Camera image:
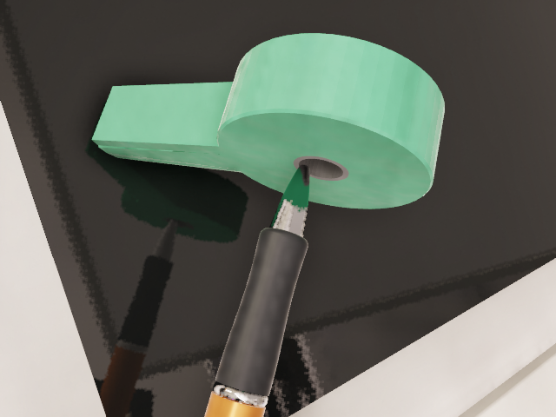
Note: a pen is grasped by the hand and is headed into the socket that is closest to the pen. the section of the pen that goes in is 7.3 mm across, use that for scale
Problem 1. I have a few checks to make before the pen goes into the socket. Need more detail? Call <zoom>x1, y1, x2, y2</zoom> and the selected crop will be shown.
<zoom>220, 110, 370, 260</zoom>
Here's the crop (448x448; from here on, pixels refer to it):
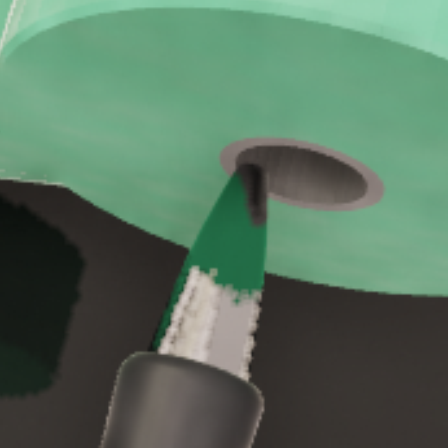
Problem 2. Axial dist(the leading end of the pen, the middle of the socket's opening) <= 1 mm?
yes
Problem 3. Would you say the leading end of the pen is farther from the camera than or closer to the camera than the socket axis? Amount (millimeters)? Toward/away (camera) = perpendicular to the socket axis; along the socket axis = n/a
0.2 mm farther
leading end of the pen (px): (253, 169)
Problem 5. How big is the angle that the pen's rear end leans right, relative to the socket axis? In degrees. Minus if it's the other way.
-2
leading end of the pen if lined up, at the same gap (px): (300, 179)
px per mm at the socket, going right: 12.2
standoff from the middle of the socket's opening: 0.3 mm
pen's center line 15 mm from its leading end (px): (204, 340)
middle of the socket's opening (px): (301, 175)
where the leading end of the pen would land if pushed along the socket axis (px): (254, 165)
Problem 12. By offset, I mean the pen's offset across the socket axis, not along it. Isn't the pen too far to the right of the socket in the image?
No
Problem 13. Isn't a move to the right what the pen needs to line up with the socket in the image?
Yes
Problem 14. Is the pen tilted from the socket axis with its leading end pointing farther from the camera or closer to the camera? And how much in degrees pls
2° closer
